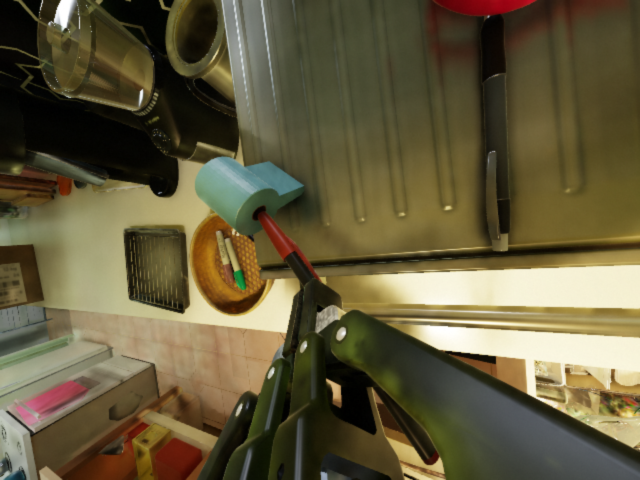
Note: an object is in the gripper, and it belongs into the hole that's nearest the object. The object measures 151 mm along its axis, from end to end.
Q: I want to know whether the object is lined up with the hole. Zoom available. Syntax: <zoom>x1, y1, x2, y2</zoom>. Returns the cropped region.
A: <zoom>230, 170, 330, 270</zoom>
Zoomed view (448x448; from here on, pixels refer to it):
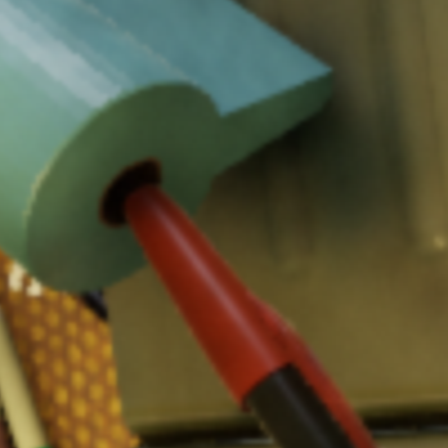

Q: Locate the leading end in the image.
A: [142, 199]

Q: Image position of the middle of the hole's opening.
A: [132, 193]

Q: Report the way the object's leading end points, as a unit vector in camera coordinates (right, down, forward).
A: [-0.59, -0.74, 0.33]

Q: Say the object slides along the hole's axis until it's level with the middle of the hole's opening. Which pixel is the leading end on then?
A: [128, 188]

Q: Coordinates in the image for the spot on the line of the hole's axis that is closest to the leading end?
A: [146, 204]

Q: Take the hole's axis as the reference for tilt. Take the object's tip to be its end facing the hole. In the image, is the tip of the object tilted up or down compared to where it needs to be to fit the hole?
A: up

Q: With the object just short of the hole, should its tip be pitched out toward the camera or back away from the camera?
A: Out toward the camera
